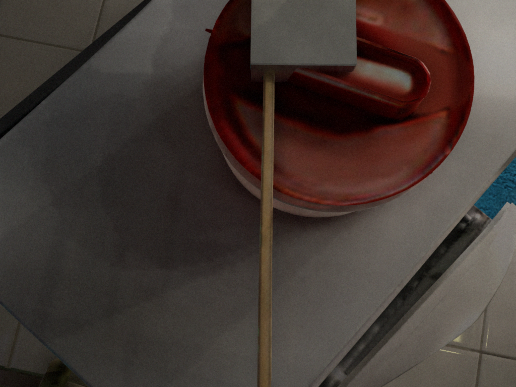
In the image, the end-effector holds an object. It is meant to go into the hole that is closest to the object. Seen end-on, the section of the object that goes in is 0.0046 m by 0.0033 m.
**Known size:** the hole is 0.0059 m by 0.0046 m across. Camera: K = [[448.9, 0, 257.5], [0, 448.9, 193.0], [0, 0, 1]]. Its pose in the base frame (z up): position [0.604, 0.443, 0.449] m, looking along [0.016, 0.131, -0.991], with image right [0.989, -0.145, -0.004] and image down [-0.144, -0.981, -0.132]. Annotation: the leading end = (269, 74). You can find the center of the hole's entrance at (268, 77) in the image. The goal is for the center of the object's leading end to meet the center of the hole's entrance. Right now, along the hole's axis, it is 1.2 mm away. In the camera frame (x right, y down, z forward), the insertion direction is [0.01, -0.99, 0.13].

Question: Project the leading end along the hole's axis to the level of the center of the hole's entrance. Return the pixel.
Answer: (269, 71)
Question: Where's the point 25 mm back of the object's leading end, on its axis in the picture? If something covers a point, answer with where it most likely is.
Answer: (268, 129)
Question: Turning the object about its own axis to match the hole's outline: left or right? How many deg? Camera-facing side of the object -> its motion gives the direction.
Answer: Unclear from this view: probably between 44 deg left and 1 deg left. I'd look again from closer, or from another side.
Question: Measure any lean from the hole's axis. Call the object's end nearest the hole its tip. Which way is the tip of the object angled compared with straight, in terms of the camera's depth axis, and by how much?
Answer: Away from the camera, 8°
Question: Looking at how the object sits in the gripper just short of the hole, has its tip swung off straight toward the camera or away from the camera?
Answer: Its tip has swung 8° away from the camera.
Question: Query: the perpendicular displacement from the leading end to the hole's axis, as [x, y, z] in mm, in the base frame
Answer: [-0.2, 0.0, -6.3]
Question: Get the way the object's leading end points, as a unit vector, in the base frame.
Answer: [0.16, 0.98, -0.13]
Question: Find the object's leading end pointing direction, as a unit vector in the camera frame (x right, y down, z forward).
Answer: [0.02, -0.96, 0.26]
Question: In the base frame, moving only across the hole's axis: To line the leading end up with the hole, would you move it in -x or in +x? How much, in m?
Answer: 0.000 m
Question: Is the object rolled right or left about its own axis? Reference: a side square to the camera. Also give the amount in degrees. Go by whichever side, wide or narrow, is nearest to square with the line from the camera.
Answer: Can't tell exactly from this view: probably between 27 deg left and 16 deg right. I'd look again from closer, or from another side.
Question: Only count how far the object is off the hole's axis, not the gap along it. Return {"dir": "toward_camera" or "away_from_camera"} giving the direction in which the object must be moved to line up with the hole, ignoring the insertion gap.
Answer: {"dir": "away_from_camera"}
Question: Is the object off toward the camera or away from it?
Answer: toward
